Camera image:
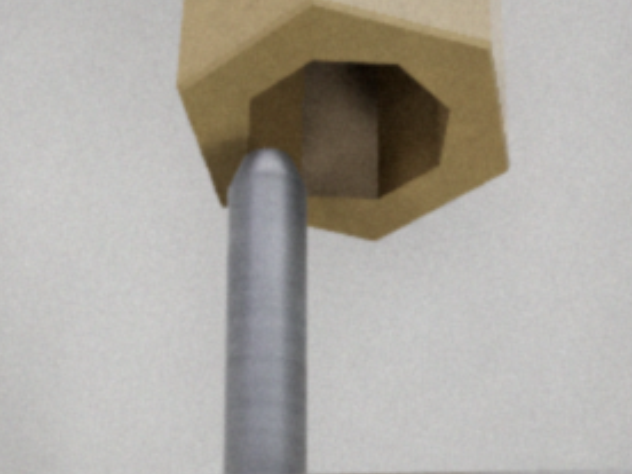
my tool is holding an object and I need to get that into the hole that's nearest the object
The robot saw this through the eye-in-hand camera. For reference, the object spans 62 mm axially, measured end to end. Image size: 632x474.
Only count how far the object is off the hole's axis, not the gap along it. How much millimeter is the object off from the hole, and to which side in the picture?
6.0 mm to the left

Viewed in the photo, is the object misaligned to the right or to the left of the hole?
Left

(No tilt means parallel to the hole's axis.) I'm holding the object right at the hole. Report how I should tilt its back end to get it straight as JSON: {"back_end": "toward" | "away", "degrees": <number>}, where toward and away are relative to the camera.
{"back_end": "toward", "degrees": 11}

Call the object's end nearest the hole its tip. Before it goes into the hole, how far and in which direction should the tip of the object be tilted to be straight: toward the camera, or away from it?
11° away from the camera
